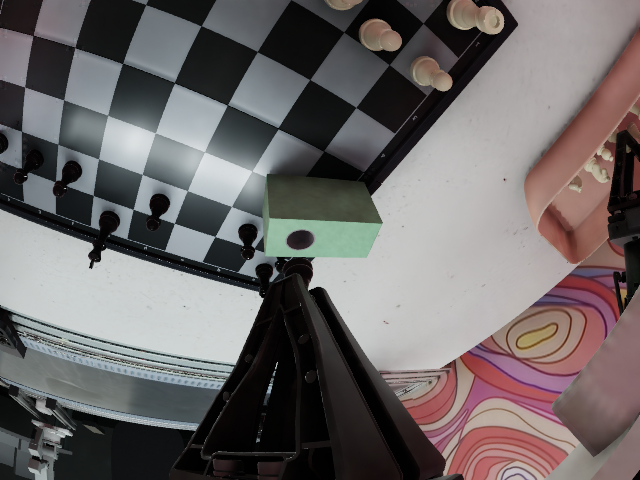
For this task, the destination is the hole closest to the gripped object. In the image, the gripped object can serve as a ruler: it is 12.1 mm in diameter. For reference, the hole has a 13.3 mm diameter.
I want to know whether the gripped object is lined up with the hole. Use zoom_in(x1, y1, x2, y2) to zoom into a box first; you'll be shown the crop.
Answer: zoom_in(230, 150, 360, 280)
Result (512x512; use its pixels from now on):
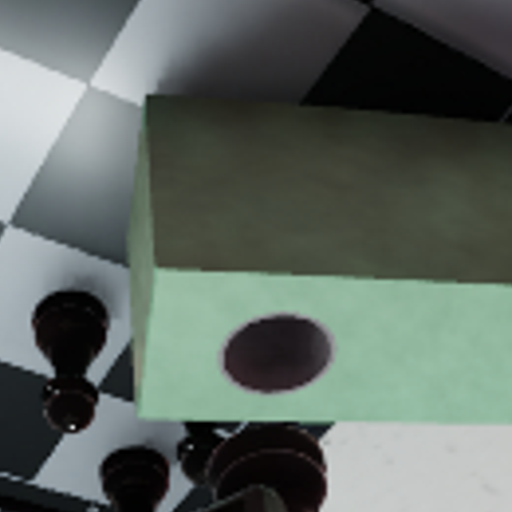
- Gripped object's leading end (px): (265, 462)
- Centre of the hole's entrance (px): (277, 355)
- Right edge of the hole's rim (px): (331, 346)
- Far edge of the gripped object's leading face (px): (271, 498)
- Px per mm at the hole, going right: 8.2
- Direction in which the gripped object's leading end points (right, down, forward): [-0.19, -0.69, 0.70]

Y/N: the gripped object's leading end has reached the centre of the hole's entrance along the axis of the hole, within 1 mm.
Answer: No
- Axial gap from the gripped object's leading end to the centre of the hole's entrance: 0.024 m
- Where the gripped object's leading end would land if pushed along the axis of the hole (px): (241, 303)

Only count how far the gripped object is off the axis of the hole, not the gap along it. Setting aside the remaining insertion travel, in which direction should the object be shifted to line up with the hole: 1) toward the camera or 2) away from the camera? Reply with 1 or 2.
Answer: 2

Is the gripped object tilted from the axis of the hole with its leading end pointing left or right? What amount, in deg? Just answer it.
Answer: Left, 1°
